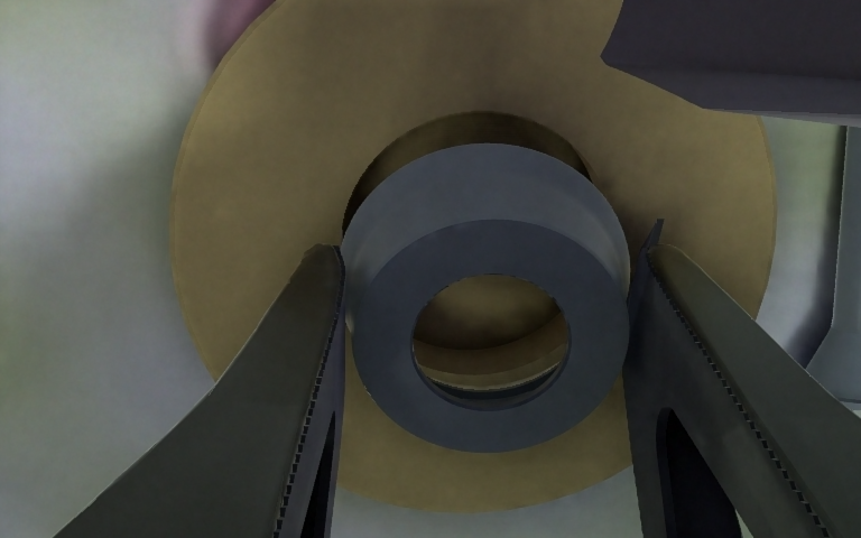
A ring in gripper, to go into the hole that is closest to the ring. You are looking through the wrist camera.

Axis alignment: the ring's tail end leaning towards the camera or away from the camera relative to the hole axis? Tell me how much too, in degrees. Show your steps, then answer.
If it were straight, the ring would be seen about 20° from end-on
It's seen about 28° from end-on
Its tail end leans 28 - 20 = 8° away from the camera, so its leading end points towards the camera
Answer: 8 degrees away
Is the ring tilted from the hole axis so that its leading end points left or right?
right
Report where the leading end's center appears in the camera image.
(483, 279)
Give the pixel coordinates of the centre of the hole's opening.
(478, 248)
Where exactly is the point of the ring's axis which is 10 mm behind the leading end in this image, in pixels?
(487, 320)
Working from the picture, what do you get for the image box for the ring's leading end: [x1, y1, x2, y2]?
[337, 142, 627, 399]
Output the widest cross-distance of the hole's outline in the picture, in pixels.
275
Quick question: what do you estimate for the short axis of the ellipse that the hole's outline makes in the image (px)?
260
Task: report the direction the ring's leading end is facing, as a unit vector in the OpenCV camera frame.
[-0.01, -0.46, 0.89]
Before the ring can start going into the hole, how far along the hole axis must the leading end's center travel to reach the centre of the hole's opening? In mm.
11.7 mm
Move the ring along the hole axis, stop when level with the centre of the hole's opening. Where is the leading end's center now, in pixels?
(473, 252)
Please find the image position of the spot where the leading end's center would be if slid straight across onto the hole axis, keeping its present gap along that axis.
(487, 275)
